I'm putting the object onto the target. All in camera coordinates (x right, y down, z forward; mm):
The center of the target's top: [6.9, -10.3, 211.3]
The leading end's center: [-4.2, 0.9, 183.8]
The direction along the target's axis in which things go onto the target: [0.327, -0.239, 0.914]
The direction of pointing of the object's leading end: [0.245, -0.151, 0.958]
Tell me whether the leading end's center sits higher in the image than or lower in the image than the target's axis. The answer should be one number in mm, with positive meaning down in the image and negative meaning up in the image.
+3.9
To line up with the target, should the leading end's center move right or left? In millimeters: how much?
right, 0.8 mm
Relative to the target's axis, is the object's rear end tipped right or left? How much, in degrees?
right, 5 degrees
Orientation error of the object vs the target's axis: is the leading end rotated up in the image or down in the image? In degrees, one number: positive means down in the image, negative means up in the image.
+6
